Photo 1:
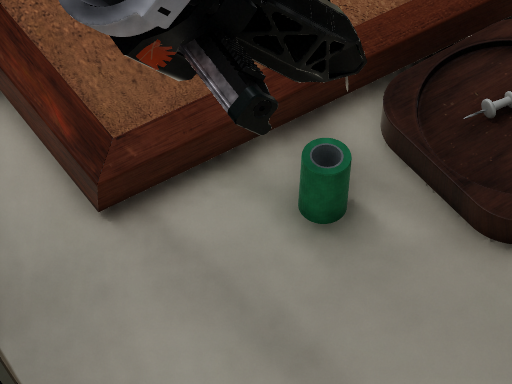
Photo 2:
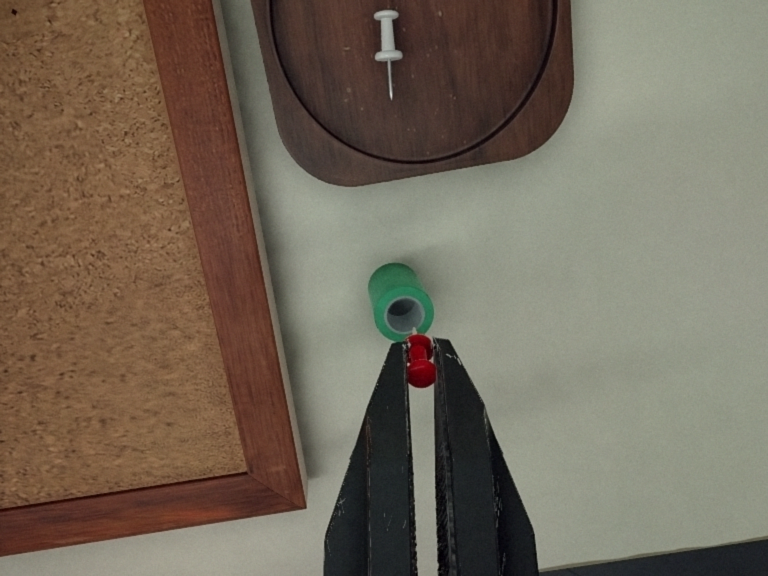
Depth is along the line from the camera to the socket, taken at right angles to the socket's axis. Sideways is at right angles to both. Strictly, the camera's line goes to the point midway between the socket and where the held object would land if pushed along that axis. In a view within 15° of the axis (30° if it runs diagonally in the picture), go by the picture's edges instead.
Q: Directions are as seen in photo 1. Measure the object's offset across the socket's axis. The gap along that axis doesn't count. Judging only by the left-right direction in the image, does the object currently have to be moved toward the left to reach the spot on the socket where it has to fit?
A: Yes
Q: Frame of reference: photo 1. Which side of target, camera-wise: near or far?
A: Far.
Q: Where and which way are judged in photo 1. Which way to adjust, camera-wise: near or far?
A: Near.
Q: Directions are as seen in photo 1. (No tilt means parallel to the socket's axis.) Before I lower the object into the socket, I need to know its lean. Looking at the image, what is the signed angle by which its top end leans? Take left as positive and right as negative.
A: 6°
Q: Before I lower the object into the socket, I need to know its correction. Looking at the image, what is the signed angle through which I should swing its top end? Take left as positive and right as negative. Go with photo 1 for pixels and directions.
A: -6°
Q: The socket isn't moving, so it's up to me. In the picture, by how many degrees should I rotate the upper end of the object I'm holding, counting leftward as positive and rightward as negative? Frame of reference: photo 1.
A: -6°
